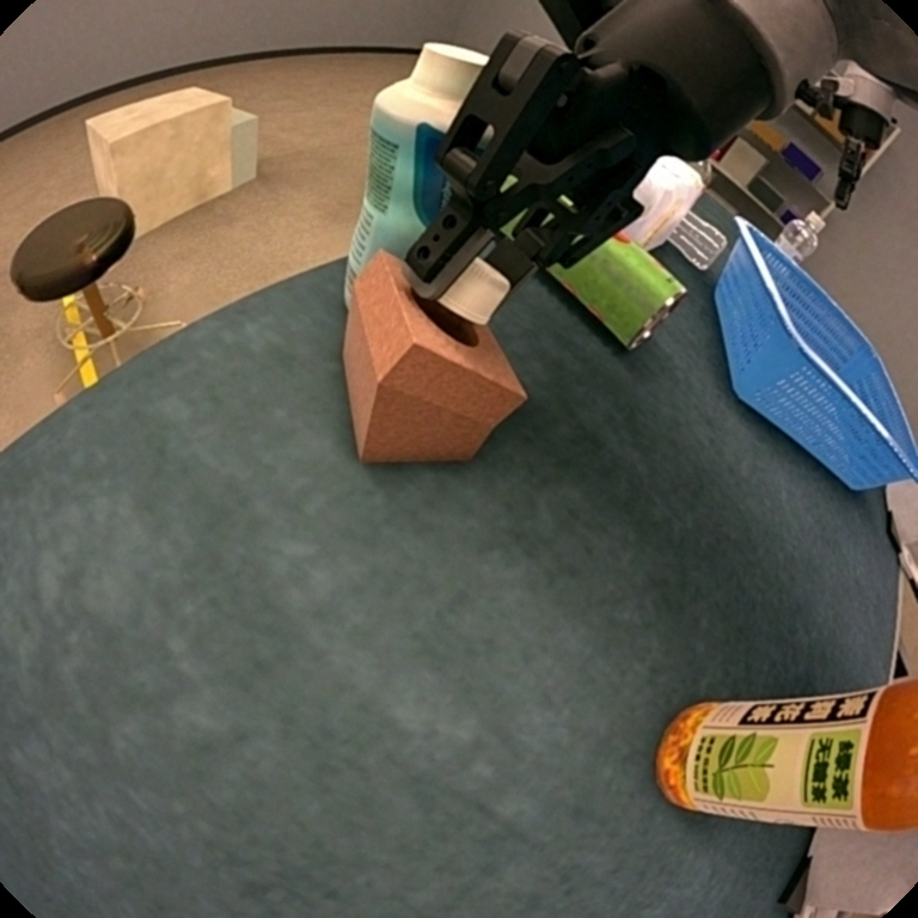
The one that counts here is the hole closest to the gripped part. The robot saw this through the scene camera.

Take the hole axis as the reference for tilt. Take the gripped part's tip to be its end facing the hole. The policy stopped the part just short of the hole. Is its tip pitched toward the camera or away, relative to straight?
Its tip is pitched toward the camera.
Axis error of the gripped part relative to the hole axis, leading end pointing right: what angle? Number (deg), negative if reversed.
8
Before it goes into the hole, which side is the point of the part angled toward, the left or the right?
It's angled toward the right.
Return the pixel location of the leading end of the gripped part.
(449, 298)
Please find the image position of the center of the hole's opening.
(445, 314)
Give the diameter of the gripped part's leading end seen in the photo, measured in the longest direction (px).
88 px
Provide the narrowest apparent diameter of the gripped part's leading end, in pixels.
16 px
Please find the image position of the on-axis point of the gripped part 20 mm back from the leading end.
(474, 263)
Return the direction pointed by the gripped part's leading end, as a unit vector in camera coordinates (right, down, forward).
[-0.56, 0.69, 0.45]
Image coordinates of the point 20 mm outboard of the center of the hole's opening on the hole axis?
(475, 283)
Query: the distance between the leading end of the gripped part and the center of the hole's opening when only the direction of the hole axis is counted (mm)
6.1 mm
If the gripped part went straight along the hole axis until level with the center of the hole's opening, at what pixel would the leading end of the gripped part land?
(440, 307)
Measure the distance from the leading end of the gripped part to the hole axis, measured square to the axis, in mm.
4.5 mm
